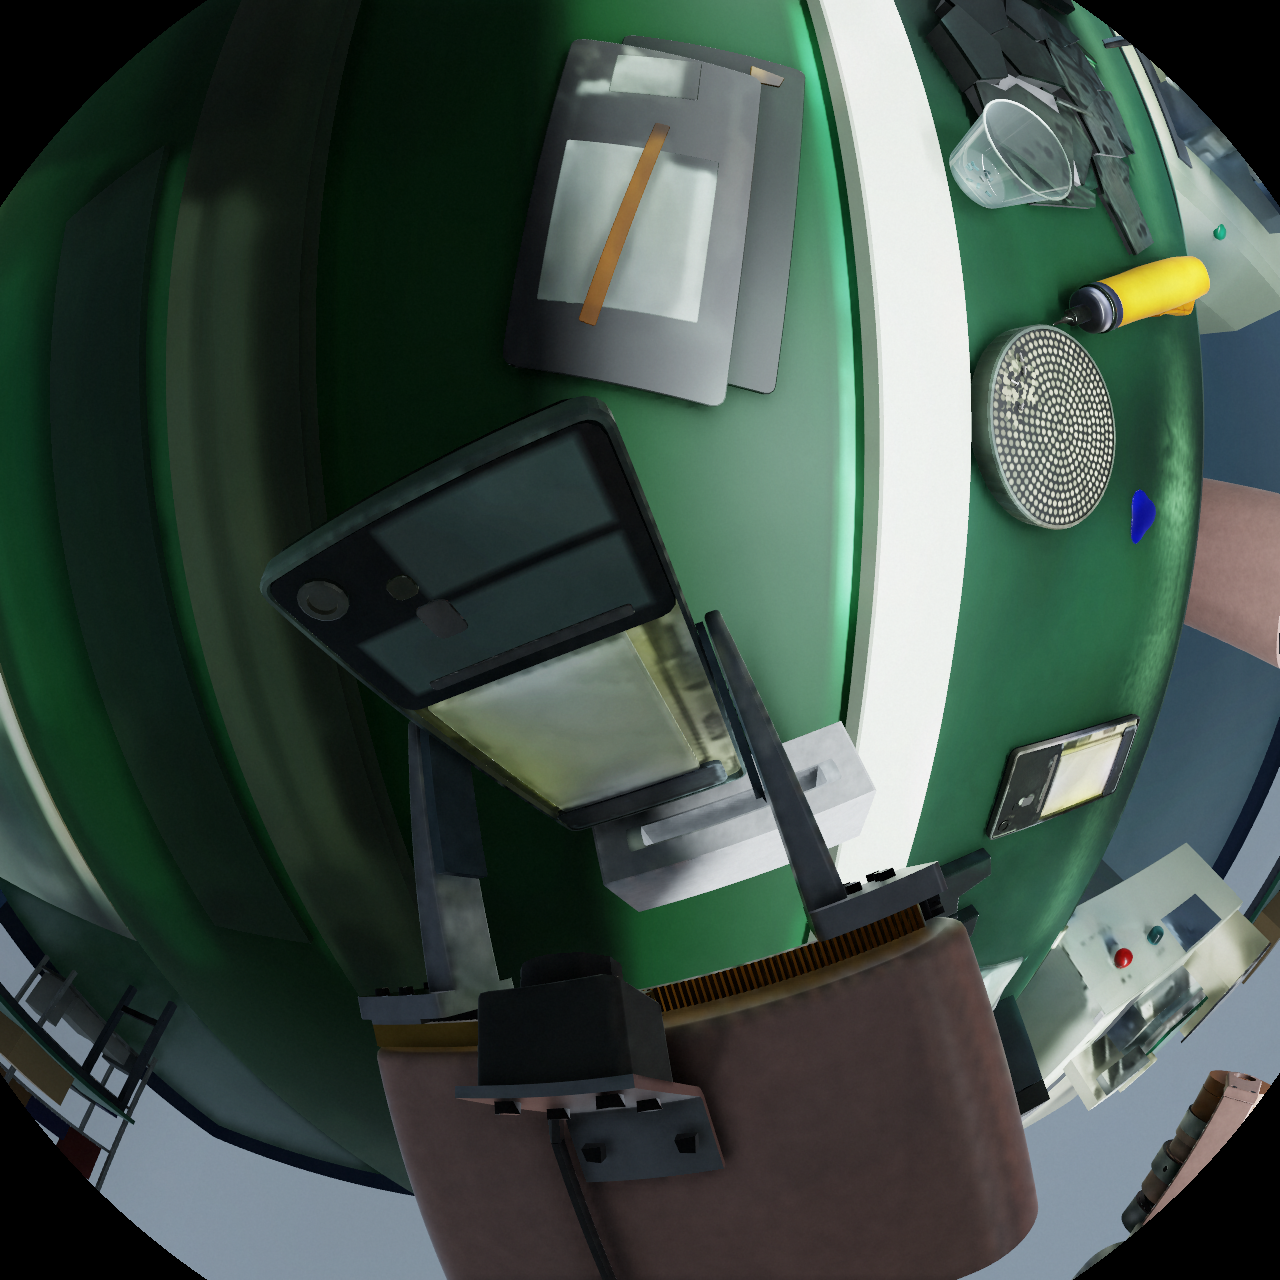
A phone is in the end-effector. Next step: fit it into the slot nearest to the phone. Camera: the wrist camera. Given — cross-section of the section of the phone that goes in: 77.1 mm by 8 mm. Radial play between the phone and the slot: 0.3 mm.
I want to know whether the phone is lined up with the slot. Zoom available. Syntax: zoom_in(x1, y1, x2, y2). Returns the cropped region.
zoom_in(180, 290, 830, 940)
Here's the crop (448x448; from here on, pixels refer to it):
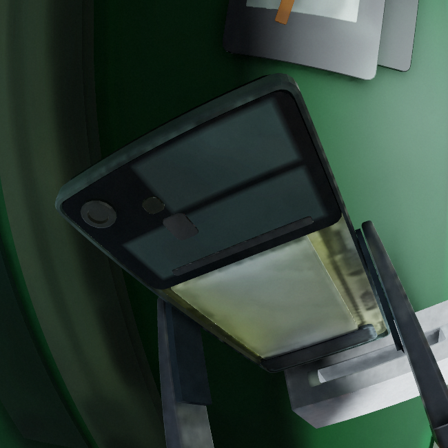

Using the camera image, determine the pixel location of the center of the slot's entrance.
(381, 356)

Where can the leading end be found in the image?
(328, 350)

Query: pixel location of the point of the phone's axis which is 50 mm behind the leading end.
(300, 318)

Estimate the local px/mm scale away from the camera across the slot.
1.6

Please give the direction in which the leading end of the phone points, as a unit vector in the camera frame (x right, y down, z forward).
[0.30, 0.56, 0.78]

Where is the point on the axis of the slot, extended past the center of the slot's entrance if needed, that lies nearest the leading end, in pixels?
(381, 353)

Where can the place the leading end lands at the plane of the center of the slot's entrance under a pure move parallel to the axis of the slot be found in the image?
(329, 352)

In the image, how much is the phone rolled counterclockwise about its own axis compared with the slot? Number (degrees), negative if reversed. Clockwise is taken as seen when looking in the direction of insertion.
-1

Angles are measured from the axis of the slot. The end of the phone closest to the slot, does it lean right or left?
It leans right.

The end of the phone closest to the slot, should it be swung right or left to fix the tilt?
It should be swung left.

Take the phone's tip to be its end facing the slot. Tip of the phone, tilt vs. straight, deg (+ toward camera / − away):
-3°

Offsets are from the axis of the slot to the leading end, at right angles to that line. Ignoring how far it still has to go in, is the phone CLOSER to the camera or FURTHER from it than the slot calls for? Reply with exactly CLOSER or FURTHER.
FURTHER

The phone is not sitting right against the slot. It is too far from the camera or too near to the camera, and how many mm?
Too far from the camera, by 15 mm.
